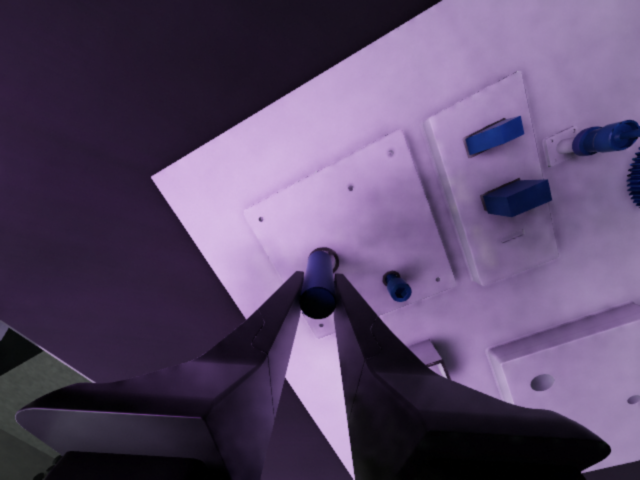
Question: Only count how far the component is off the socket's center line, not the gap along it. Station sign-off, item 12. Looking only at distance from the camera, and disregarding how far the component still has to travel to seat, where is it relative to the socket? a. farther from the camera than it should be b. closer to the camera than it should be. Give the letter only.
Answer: b
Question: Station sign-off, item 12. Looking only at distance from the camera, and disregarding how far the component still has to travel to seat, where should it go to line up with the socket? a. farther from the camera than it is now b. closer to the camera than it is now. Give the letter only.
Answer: a
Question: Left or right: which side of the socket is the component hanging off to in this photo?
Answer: left
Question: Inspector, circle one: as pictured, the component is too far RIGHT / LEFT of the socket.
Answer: Left
